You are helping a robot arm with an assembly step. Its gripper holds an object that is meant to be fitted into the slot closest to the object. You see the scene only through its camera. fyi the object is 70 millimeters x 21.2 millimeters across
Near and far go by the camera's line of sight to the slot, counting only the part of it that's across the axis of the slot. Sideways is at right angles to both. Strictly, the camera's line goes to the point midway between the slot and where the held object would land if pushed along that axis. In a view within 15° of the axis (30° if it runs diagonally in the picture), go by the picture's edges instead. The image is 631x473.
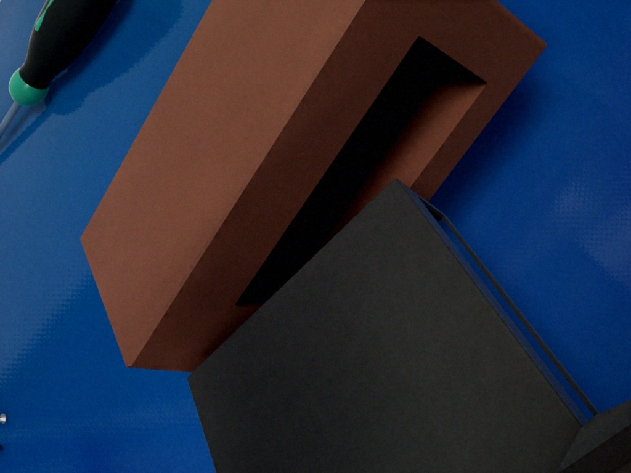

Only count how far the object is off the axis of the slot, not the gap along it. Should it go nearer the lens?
Yes
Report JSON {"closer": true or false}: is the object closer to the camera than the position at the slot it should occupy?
{"closer": false}
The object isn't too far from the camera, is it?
Yes, it is.
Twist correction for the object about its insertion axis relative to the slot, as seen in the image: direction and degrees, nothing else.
counterclockwise 8.8°
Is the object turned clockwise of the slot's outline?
Yes.
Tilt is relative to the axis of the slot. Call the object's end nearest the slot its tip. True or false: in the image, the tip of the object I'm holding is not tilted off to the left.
True
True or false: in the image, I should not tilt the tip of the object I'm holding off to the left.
False
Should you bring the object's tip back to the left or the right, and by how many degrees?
The left, 5.8°
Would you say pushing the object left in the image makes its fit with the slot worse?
Yes
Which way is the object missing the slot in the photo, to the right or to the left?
It's missing it to the left.
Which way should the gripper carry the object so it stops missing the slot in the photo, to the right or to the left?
It should carry it to the right.
